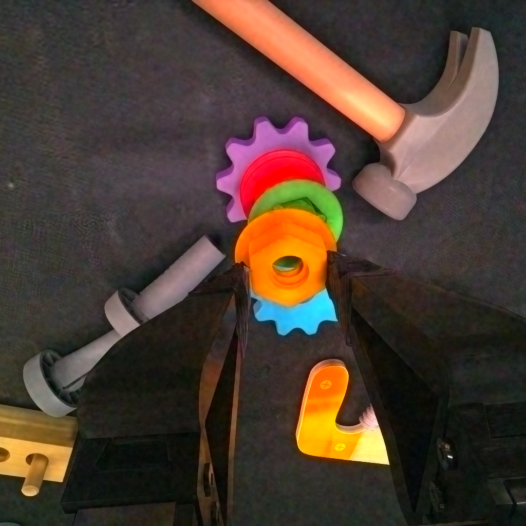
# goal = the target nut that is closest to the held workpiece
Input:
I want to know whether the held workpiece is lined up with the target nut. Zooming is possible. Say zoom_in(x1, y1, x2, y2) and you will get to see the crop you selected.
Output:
zoom_in(200, 130, 410, 340)
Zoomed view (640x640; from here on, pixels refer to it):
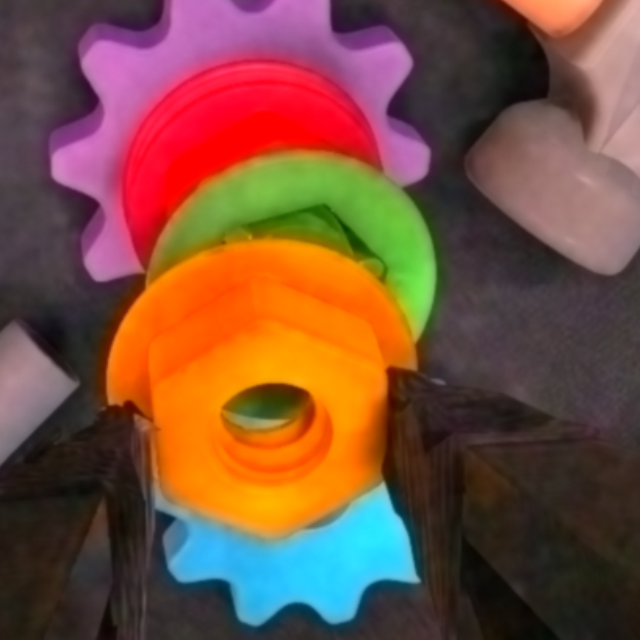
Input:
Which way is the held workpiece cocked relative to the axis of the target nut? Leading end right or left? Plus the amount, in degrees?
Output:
Right, 4°
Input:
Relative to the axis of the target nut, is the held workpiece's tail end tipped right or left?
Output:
Left
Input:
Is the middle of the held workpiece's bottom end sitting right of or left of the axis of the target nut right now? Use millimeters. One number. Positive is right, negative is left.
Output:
-7
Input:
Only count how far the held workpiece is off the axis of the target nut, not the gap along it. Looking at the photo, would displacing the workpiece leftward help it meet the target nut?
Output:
No
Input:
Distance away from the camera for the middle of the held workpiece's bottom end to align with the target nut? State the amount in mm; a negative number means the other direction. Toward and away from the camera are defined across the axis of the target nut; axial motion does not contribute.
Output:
-3
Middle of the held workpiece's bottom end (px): (261, 377)
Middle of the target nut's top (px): (293, 295)
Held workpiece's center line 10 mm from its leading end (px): (269, 424)
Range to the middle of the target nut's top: 16.4 cm
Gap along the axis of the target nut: 11 mm
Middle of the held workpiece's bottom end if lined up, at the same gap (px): (311, 337)
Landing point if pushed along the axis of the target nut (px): (246, 333)
